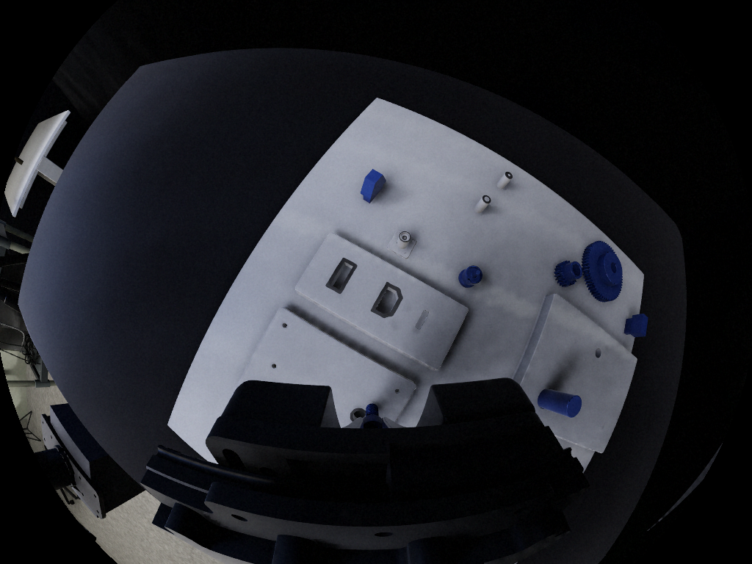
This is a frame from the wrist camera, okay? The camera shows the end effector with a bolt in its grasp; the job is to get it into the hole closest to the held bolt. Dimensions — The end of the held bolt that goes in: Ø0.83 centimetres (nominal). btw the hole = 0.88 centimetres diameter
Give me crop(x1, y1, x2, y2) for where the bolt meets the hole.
crop(330, 360, 430, 460)
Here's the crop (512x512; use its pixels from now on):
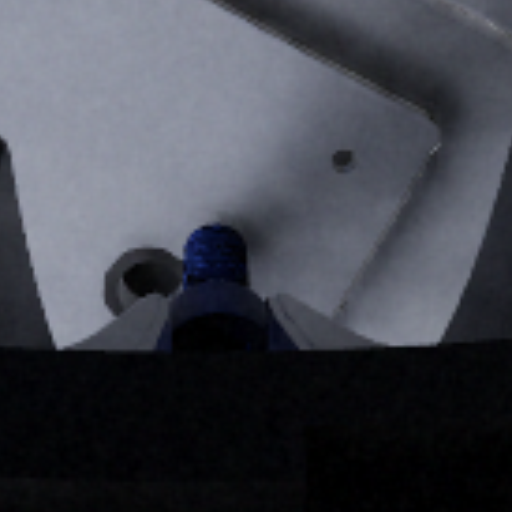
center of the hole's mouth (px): (150, 291)
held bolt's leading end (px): (215, 248)
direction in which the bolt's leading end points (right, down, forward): [-0.03, -0.01, 1.00]
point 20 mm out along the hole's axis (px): (146, 339)
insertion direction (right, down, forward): [-0.03, 0.20, 0.98]
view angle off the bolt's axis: 27.8 deg
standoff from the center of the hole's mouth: 0.1 cm
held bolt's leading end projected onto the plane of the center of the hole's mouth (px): (214, 246)
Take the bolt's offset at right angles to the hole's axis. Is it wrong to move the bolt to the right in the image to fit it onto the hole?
Yes
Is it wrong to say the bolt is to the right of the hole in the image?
No
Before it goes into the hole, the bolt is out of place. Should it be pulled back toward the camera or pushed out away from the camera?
Pushed out
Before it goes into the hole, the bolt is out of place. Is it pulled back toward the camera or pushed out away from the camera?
Pulled back
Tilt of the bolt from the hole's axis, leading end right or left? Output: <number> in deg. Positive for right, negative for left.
0.0
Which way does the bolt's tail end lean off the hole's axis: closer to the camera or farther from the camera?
farther
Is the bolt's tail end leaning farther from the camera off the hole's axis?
yes
